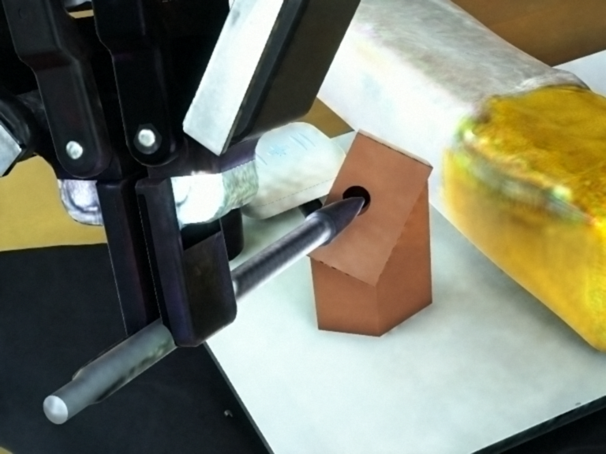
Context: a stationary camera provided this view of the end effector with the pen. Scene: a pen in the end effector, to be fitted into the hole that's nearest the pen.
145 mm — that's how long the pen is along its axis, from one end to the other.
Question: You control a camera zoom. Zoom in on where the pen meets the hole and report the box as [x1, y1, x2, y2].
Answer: [320, 160, 420, 260]
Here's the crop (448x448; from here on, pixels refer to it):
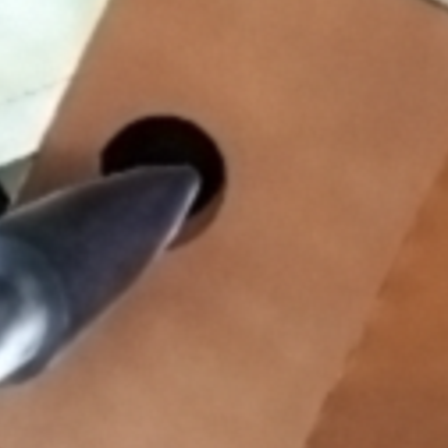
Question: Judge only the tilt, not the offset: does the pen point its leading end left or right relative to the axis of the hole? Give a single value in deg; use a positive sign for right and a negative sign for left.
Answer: 23
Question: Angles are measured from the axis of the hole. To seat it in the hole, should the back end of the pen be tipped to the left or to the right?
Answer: right
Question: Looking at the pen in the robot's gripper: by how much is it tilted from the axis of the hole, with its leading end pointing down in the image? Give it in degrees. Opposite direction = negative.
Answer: -11
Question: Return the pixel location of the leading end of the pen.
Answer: x=186, y=179
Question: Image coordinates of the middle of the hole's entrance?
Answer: x=159, y=183
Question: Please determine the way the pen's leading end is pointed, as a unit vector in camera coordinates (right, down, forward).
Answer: [0.45, -0.29, 0.84]
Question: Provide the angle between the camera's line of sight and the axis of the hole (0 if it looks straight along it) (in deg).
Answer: 5
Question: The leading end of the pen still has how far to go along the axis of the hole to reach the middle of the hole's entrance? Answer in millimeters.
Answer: Unclear when looking along the axis: probably 0 to 11 mm. A look from the side would help.
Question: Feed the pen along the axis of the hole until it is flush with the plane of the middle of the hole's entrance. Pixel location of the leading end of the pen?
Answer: x=187, y=176
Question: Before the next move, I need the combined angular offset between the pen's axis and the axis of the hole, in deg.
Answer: 26
